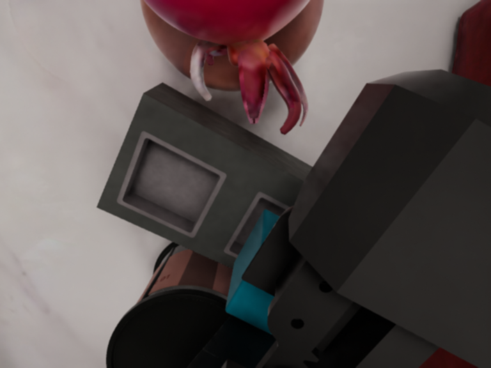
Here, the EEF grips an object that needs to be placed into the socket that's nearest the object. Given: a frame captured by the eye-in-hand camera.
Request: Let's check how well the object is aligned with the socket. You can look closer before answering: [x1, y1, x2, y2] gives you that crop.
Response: [190, 160, 380, 350]
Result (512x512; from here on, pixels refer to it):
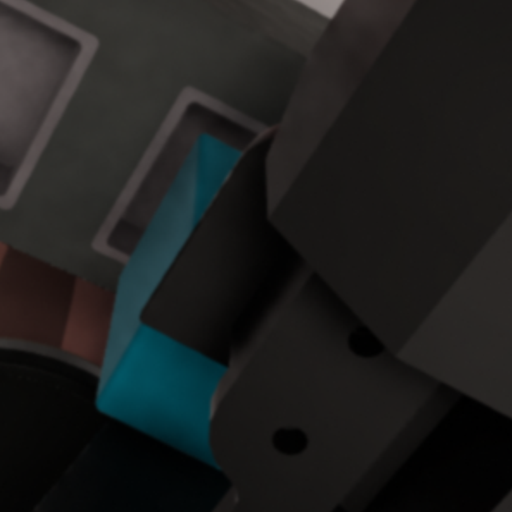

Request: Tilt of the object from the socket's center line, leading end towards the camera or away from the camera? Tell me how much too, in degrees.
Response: away, 5.8 degrees

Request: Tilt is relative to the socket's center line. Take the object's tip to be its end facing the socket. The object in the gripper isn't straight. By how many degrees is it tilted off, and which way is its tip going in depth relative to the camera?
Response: 5.8°, tip away from the camera

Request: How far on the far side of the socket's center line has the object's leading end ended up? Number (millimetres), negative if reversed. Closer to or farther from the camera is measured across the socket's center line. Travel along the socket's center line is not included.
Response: 2.4

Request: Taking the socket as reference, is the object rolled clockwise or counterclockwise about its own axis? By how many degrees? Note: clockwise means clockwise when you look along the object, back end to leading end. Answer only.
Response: counterclockwise, 1.5 degrees

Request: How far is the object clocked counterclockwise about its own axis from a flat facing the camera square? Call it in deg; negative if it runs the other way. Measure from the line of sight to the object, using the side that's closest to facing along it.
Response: -32.6

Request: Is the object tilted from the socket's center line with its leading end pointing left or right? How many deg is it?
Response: right, 3.0 degrees

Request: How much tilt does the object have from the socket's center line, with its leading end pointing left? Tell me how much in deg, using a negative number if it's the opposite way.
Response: -3.0

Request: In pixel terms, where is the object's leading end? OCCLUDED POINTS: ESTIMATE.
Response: (244, 251)

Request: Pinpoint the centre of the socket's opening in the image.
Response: (230, 217)

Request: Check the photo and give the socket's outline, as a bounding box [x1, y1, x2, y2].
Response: [96, 100, 370, 318]

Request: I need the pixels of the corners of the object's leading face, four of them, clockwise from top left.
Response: (203, 129), (386, 227), (281, 360), (110, 273)

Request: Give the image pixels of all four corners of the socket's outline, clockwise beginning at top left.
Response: (192, 100), (370, 192), (263, 318), (96, 241)

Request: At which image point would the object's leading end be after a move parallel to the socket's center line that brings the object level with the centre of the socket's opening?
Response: (241, 224)
